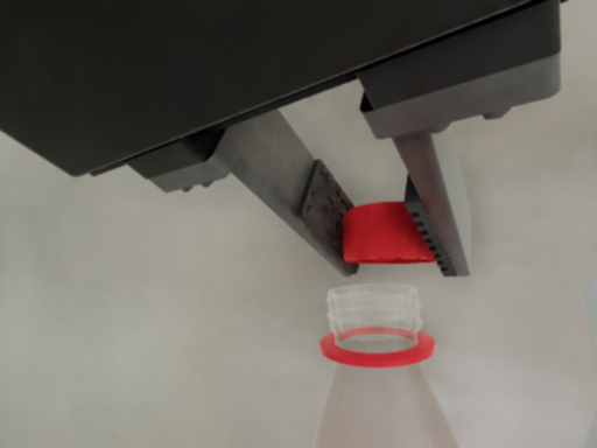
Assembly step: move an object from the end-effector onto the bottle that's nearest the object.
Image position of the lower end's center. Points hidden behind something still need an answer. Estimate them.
(391, 261)
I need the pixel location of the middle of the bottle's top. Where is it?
(371, 290)
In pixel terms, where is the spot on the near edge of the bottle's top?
(370, 298)
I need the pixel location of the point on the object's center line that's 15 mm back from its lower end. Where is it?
(390, 215)
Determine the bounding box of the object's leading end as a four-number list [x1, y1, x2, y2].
[343, 257, 443, 264]
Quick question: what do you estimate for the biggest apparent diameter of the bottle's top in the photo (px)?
90 px
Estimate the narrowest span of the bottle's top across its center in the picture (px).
15 px
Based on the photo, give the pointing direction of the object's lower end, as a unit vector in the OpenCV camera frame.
[-0.01, 0.98, -0.17]
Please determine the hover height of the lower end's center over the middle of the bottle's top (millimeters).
6.9 mm
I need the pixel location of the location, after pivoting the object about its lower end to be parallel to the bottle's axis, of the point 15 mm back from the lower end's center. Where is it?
(388, 214)
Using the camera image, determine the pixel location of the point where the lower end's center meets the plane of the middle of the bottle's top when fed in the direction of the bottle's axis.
(393, 282)
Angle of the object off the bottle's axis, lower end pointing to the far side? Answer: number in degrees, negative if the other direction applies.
-9
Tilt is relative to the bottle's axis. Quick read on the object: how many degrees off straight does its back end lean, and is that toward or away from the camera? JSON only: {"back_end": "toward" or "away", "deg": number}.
{"back_end": "away", "deg": 9}
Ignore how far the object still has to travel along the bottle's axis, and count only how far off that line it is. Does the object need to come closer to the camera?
Yes.
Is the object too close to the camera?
No.
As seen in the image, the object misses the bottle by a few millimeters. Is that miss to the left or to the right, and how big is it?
To the right, 6.7 mm
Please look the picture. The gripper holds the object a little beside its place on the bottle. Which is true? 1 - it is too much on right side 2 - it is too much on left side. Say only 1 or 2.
1
